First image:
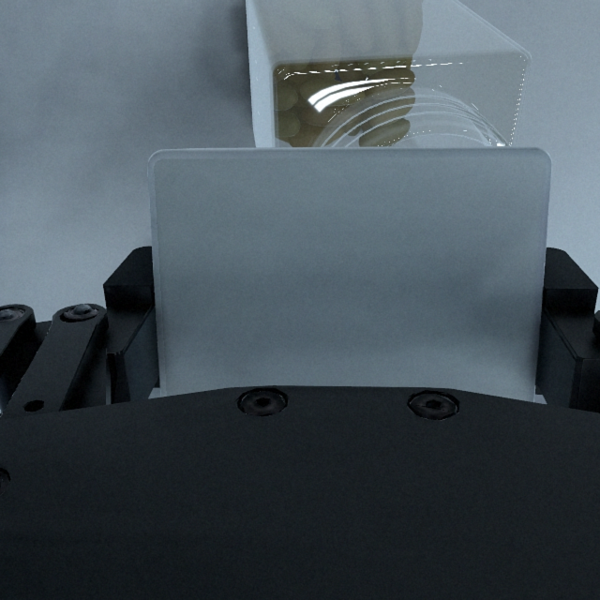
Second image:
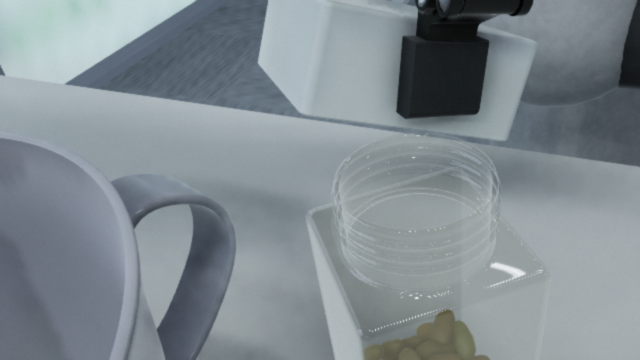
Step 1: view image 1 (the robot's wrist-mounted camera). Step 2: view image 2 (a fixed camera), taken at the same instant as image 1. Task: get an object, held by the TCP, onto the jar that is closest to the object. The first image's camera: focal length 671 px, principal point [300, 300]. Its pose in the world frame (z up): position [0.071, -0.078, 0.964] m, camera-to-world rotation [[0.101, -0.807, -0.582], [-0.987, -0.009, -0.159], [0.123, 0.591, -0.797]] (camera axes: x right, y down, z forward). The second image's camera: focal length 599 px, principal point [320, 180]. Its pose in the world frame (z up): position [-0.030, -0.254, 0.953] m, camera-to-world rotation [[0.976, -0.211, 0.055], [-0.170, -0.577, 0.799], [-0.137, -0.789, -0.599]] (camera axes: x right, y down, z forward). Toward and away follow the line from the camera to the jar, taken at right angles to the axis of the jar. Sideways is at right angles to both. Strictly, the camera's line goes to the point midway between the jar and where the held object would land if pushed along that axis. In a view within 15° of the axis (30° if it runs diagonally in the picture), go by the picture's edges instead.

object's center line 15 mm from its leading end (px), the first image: [344, 326]
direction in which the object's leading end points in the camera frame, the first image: [0.07, -0.23, 0.97]
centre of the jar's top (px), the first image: [423, 233]
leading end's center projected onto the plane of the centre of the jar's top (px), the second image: [376, 146]
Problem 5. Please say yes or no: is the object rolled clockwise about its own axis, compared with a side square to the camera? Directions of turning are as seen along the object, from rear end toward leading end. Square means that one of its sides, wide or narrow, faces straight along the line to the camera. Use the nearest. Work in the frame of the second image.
no
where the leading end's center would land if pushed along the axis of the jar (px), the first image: [331, 256]
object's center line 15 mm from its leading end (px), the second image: [384, 46]
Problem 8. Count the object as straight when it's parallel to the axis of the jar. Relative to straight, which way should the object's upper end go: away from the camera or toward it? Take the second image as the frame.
Its upper end should go toward the camera.
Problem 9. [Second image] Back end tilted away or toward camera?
away
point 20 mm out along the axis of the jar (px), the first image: [452, 289]
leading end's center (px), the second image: [371, 98]
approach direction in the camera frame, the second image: [0.14, 0.79, 0.60]
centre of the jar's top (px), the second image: [413, 177]
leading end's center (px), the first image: [345, 304]
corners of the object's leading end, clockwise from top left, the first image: [186, 148], [512, 145], [493, 450], [199, 443]
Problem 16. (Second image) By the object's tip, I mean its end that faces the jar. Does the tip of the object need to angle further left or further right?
Further right
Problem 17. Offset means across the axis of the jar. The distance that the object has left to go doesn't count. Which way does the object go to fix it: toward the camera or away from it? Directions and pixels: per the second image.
Toward the camera, 16.6 mm.
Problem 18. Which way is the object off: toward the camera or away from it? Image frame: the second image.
Away from the camera, 16.6 mm.
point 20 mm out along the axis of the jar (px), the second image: [410, 116]
